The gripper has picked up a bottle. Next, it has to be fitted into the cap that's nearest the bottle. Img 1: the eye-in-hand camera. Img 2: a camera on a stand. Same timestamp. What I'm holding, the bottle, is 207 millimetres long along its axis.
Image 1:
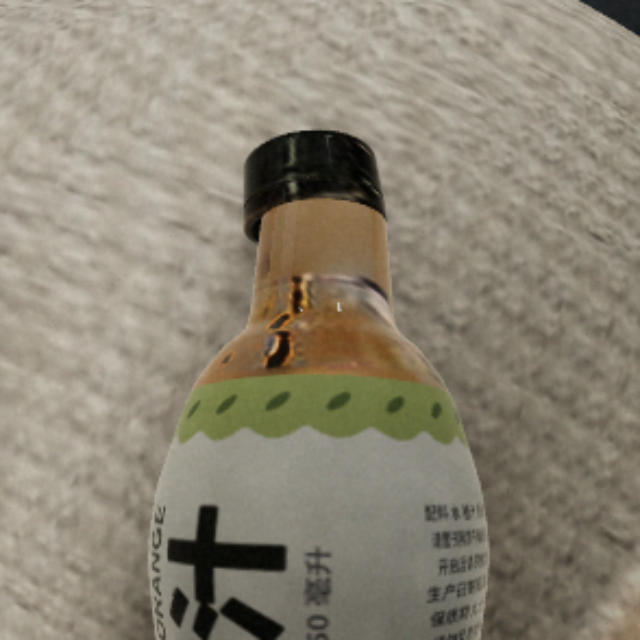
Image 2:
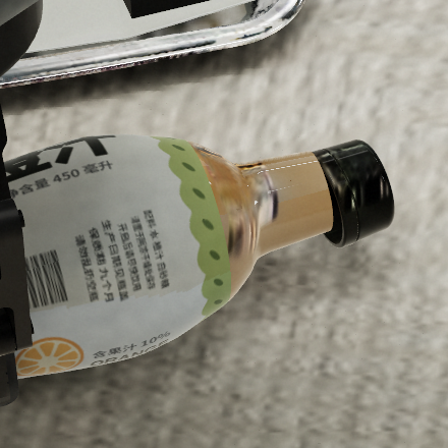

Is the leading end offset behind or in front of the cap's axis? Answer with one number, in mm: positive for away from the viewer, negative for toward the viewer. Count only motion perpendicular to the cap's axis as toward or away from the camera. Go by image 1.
-7.0
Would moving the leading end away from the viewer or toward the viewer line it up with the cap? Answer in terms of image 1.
Away
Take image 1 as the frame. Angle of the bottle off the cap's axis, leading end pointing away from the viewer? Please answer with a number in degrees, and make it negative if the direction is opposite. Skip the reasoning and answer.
1
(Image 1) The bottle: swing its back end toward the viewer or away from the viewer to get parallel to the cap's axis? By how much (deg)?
1° away
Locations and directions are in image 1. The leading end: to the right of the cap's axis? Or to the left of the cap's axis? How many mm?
1.8 mm right
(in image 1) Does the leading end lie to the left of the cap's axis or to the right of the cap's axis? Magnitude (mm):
1.8 mm right
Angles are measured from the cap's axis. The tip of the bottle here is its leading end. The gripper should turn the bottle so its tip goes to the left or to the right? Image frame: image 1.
So the tip goes to the left.
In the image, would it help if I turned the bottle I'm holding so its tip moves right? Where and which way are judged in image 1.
No
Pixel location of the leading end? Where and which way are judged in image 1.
[323, 223]
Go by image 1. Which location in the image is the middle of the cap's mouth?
[315, 227]
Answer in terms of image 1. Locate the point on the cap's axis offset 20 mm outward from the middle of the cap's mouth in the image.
[322, 309]
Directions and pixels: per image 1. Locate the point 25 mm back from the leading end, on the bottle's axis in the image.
[321, 333]
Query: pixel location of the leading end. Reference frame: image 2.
[318, 190]
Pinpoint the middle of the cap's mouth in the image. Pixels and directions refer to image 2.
[322, 201]
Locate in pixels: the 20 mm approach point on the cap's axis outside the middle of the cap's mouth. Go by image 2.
[265, 222]
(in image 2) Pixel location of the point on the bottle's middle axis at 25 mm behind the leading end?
[243, 211]
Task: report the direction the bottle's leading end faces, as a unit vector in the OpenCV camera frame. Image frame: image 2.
[0.94, -0.26, 0.24]
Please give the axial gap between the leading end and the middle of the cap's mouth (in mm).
2.0
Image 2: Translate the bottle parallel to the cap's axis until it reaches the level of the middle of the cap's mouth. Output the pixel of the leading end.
[324, 188]
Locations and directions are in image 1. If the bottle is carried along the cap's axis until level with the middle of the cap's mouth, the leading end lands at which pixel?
[322, 215]
